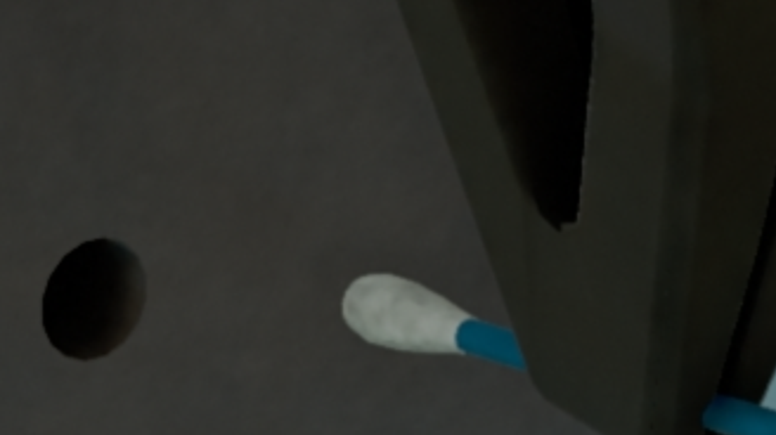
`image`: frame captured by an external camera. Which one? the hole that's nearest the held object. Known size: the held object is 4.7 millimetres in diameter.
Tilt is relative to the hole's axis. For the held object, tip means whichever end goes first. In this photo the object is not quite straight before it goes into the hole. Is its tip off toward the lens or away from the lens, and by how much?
Away from the lens, 10°
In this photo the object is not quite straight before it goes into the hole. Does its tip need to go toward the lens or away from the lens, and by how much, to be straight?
Toward the lens, 10°
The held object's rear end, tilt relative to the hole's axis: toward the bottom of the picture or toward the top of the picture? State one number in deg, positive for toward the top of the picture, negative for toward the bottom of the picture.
3
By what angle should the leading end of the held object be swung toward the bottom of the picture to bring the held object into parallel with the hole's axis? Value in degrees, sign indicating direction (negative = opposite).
-3
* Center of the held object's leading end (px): (357, 301)
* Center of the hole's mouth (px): (94, 299)
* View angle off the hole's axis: 39 degrees
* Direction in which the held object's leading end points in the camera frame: [-0.50, -0.15, 0.85]
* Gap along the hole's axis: 26.8 mm
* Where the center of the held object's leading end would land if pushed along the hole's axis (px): (129, 201)
